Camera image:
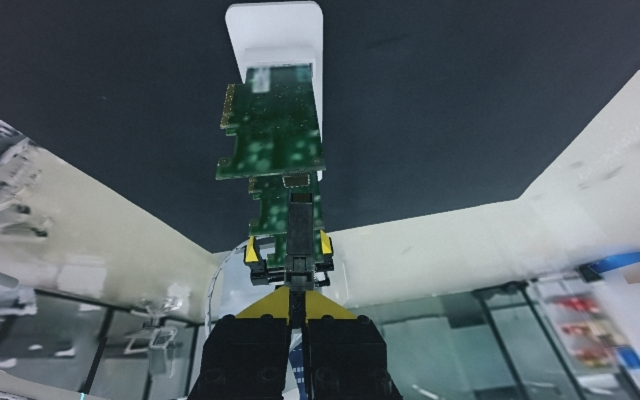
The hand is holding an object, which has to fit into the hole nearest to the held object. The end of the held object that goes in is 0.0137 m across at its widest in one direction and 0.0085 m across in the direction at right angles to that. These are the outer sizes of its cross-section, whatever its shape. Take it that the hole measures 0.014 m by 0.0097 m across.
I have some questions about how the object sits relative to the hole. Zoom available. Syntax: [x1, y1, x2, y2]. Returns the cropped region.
[230, 150, 380, 300]
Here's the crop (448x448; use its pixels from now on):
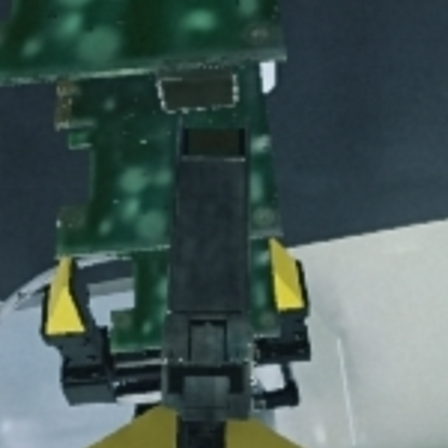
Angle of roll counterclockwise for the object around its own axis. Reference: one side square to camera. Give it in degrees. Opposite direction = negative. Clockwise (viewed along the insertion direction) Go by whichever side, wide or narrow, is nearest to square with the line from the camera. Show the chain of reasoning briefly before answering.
Across its leading end, its midline runs from (179, 124) to (250, 125)
Square to the camera, that would run from (179, 123) to (250, 125)
So it's rolled about 2° counterclockwise
Final answer: 2
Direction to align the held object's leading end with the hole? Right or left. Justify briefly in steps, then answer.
Leading end at (214, 124), hole at (198, 93)
Gap along the axis ≈ 7.9 mm
Pushed straight in, it lands at (212, 92)
Its miss has a component of 13.8 px right
Scale that way ≈ 5.04 px/mm
Offset = 13.8 / 5.04 = 2.7 mm
Final answer: Left
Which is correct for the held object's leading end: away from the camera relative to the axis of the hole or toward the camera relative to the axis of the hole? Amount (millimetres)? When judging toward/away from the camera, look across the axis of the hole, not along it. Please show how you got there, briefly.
Leading end at (214, 124), hole at (198, 93)
Gap along the axis ≈ 7.9 mm
Pushed straight in, it lands at (212, 92)
Its miss has a component of 0.6 px away from the camera
Scale that way ≈ 3.16 px/mm
Offset = 0.6 / 3.16 = 0.2 mm
Final answer: 0.2 mm away
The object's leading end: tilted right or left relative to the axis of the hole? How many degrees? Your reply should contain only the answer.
5° right
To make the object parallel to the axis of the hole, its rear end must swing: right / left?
Right
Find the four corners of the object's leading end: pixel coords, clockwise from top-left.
(177, 111), (250, 112), (249, 137), (180, 136)
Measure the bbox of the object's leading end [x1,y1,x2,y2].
[177, 111, 250, 137]
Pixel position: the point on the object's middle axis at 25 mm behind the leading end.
(211, 241)
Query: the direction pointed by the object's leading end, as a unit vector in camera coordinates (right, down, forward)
[-0.02, -0.83, 0.56]
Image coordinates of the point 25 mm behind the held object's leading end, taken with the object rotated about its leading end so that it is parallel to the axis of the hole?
(223, 240)
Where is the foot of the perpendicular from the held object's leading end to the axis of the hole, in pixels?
(200, 125)
